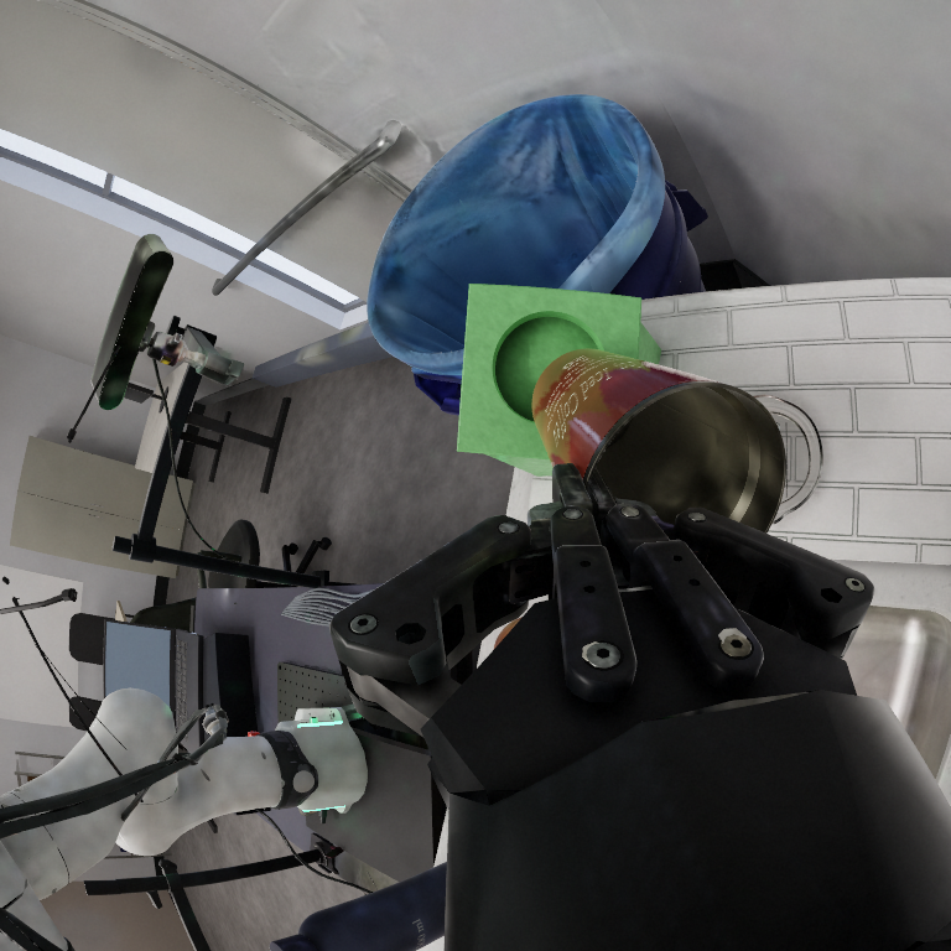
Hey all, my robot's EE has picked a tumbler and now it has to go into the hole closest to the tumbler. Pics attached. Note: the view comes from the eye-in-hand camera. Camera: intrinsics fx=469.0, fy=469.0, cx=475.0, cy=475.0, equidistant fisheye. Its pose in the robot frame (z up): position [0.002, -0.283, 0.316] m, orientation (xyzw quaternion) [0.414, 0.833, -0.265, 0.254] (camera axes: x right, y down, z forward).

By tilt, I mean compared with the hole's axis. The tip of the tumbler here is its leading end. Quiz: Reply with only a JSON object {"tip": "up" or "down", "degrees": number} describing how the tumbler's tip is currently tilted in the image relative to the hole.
{"tip": "up", "degrees": 14}
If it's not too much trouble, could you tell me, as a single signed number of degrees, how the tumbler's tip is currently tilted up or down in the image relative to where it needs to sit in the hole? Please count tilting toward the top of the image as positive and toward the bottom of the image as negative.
+14°
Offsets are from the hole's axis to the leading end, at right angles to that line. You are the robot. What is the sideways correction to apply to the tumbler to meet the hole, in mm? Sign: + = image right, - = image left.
-22.0 mm
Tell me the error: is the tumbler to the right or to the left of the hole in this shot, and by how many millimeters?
To the right, 22.0 millimeters
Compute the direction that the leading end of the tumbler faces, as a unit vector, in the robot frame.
[-0.10, -0.84, -0.54]
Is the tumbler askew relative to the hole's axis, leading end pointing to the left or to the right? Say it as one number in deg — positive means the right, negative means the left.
-11
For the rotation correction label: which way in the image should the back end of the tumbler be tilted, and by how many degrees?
Left, 11°
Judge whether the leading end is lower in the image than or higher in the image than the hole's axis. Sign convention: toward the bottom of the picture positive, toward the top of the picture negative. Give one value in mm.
22.7
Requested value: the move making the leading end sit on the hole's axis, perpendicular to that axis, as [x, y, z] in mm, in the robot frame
[-7.5, -23.6, 19.7]
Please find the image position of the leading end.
[585, 402]
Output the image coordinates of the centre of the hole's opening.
[550, 367]
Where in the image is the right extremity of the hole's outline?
[607, 369]
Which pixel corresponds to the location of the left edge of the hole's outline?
[492, 367]
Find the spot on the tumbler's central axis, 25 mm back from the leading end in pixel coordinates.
[597, 413]
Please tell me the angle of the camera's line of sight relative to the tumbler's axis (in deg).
22°
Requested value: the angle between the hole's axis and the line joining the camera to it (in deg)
4°
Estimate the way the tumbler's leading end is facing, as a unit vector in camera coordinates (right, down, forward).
[-0.07, -0.39, 0.92]
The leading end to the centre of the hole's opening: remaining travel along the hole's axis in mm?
Can't tell exactly from nearly end-on: about 10 to 42 mm. A side view would help.
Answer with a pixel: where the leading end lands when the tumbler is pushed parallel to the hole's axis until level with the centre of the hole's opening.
[583, 402]
